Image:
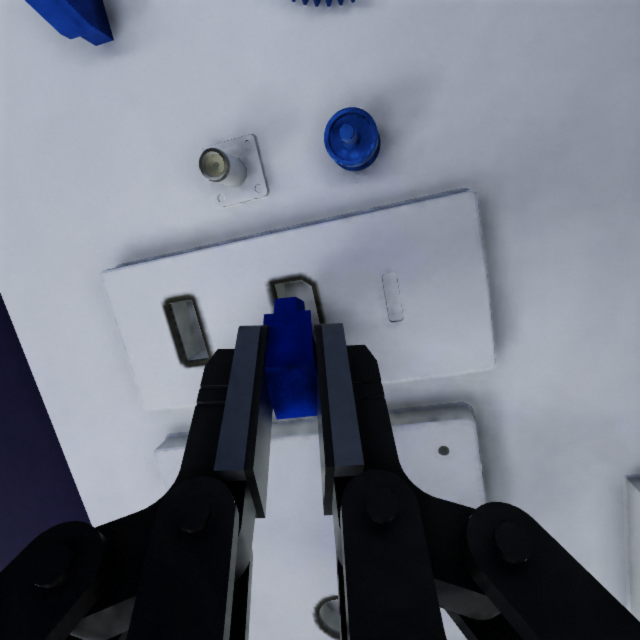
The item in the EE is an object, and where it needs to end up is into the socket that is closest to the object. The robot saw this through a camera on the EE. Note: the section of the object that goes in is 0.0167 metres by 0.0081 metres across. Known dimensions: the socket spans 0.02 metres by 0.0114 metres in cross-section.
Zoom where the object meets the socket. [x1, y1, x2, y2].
[180, 250, 360, 430]
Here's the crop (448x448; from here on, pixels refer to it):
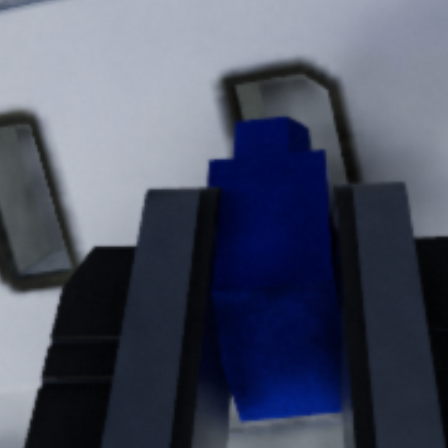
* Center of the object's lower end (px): x=281, y=172
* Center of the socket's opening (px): x=295, y=158
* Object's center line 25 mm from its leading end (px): x=284, y=350
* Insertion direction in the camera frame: [0.17, -0.25, 0.95]
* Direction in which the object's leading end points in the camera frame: [-0.06, -0.68, 0.73]
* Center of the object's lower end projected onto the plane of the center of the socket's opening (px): x=294, y=158
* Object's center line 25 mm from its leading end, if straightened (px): x=216, y=242
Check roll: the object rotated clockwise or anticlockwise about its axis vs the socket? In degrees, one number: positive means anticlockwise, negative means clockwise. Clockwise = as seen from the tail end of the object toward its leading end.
-8.2
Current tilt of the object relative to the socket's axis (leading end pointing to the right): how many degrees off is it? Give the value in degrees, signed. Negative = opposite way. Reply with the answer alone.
-11.9
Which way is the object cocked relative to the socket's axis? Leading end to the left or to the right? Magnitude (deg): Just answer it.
Left, 11.9°
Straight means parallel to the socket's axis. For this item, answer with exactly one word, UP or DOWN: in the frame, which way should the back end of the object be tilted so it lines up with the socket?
UP
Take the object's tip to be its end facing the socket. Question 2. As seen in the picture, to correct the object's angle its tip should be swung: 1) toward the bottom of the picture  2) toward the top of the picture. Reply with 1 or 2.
1
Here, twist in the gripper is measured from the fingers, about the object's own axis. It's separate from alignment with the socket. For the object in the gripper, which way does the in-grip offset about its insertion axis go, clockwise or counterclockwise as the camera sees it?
counterclockwise
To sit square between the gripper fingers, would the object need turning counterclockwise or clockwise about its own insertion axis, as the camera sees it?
Clockwise
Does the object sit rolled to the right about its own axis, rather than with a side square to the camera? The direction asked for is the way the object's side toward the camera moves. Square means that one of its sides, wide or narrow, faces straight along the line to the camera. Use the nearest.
No
